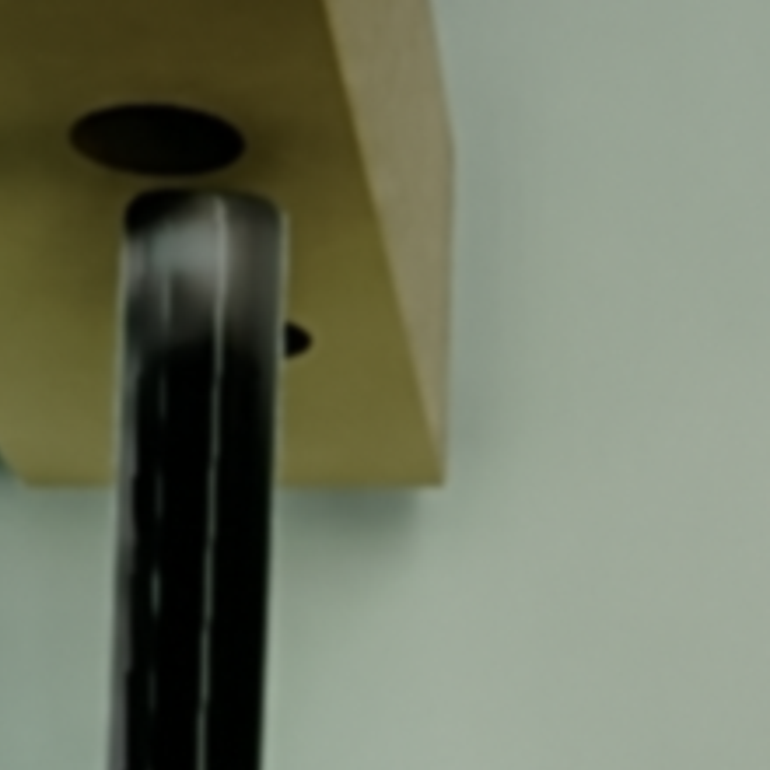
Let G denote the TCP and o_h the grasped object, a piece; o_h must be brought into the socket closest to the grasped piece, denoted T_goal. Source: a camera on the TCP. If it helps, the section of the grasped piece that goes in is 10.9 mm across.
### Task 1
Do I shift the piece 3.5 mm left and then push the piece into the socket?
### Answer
No. Tilt the piece's tail end 17 degrees closer to the camera, pivoting on its leading end. Then make that move, and slide it straight in.
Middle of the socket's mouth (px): (156,141)
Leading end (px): (206,194)
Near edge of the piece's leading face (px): (207,186)
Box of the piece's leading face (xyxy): [126, 185, 286, 201]
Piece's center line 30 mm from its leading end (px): (189,641)
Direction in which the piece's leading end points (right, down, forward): [0.04, -0.99, -0.11]
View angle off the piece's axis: 85 degrees
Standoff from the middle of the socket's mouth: 3.7 mm
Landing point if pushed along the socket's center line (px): (208,142)
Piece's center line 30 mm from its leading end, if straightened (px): (186,630)
